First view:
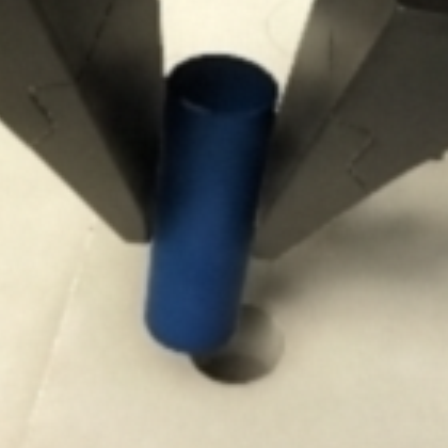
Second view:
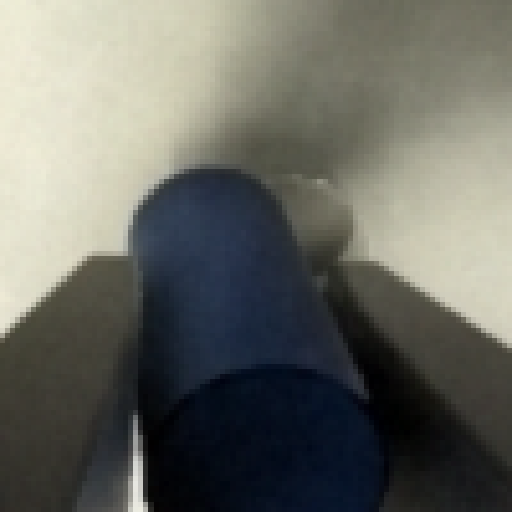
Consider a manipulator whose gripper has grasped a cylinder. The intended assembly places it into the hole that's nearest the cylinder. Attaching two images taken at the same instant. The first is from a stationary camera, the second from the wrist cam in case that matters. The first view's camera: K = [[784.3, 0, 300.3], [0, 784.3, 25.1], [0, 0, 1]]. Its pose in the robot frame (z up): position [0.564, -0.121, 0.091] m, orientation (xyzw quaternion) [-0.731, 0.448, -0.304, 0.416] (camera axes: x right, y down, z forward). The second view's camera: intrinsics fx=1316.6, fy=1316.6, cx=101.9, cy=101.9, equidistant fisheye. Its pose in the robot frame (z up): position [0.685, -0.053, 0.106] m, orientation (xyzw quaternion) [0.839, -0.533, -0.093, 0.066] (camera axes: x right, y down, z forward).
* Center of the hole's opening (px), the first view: (236, 341)
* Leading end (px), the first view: (191, 316)
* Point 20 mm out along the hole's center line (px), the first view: (240, 256)
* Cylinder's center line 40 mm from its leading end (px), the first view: (217, 131)
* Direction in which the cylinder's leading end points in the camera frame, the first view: [-0.16, 0.87, 0.47]
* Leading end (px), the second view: (208, 244)
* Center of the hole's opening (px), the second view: (287, 255)
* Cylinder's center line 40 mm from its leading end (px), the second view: (253, 421)
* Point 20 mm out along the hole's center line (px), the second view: (297, 328)
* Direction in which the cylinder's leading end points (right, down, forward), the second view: [0.00, -0.21, 0.98]
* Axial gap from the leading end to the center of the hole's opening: 3 mm
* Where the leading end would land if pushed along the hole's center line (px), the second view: (209, 234)
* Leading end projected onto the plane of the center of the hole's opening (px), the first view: (191, 328)
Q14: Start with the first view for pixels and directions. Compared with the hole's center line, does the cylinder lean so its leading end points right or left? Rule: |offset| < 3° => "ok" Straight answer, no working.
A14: Left
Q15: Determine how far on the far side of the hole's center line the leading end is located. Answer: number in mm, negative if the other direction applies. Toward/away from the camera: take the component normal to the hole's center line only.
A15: 3
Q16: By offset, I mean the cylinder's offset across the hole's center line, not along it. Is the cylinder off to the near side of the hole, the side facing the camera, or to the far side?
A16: far
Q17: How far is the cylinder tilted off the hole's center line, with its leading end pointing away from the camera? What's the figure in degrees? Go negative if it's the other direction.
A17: 1
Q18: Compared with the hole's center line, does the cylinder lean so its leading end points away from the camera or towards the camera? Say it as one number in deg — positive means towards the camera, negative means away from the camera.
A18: -1
